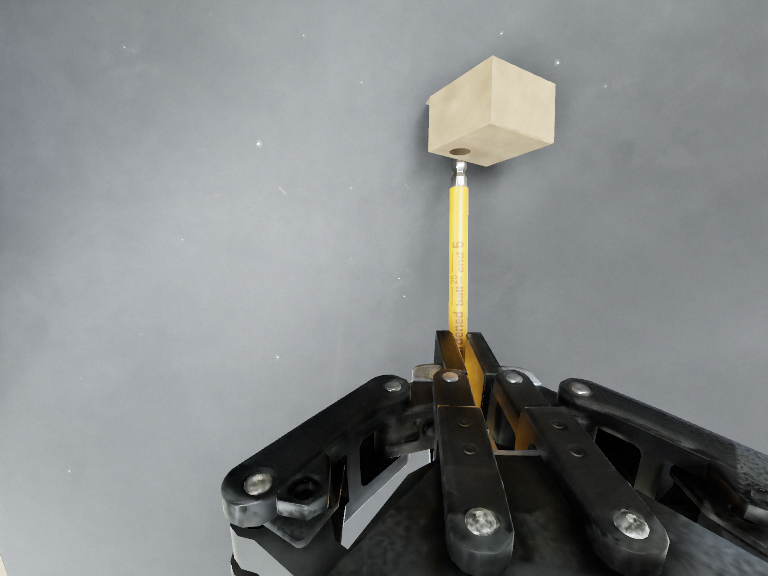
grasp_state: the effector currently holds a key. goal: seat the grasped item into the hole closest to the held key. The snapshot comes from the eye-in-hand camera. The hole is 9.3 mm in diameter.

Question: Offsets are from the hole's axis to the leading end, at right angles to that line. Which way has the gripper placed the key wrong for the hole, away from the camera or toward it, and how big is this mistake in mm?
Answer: Toward the camera, 4.8 mm.
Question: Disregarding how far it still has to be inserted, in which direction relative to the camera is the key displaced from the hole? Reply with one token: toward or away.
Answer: toward
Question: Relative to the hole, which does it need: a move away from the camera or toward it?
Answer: away
